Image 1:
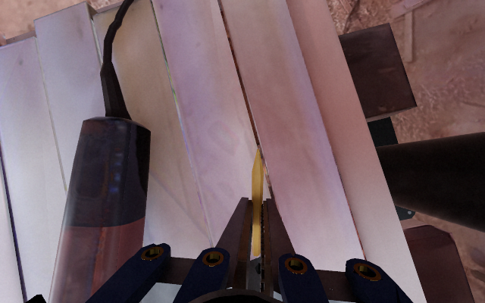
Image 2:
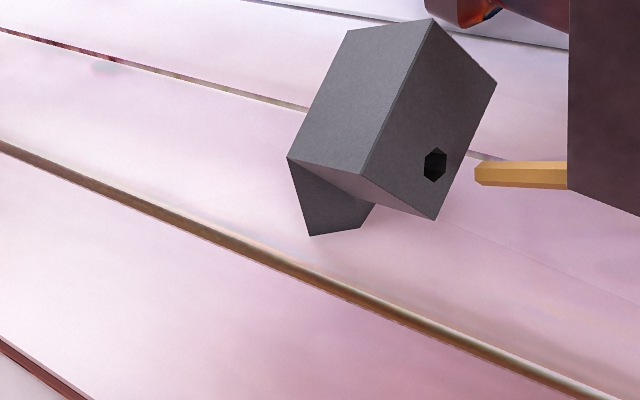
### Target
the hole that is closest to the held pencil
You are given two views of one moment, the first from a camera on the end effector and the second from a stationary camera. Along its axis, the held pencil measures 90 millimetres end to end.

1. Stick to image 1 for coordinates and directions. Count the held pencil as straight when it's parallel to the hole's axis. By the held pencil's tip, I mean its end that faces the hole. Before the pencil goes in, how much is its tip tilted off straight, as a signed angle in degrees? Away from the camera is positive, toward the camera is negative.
+9°

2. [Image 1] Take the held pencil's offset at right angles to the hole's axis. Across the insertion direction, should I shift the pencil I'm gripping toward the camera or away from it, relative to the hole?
I should shift it toward the camera.

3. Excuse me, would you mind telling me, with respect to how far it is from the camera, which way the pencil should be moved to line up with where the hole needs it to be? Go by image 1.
Nearer the camera

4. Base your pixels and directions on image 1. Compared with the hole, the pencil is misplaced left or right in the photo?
Left

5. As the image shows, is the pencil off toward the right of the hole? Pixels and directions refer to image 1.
No

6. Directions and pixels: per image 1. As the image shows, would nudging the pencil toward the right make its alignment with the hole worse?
No
